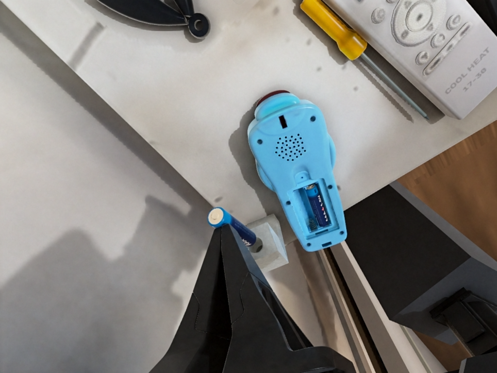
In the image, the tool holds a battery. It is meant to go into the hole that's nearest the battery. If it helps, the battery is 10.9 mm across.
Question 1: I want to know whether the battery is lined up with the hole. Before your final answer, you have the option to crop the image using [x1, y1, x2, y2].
[200, 190, 300, 290]
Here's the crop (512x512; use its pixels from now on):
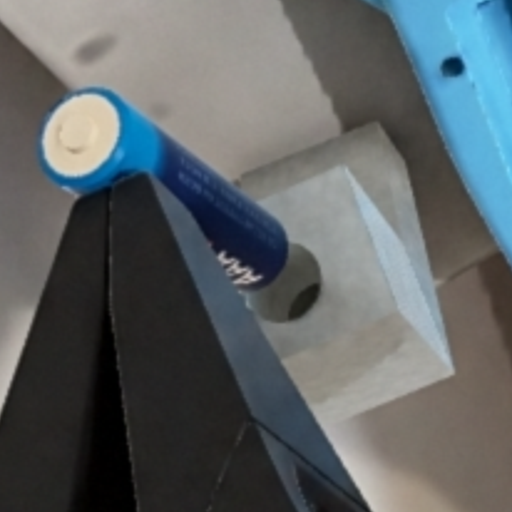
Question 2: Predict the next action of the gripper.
Tilt the battery's rear end 4° right, pivoting on its leading end. Move the battery 2.8 mm left and 2.4 mm up in the image. Then guide it straight in.
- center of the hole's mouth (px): [282, 281]
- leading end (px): [251, 252]
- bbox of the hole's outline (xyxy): [243, 241, 321, 322]
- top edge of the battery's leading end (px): [251, 211]
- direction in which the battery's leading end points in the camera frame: [0.38, 0.43, 0.81]
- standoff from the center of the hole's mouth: 23.1 mm
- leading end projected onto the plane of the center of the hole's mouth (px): [300, 296]
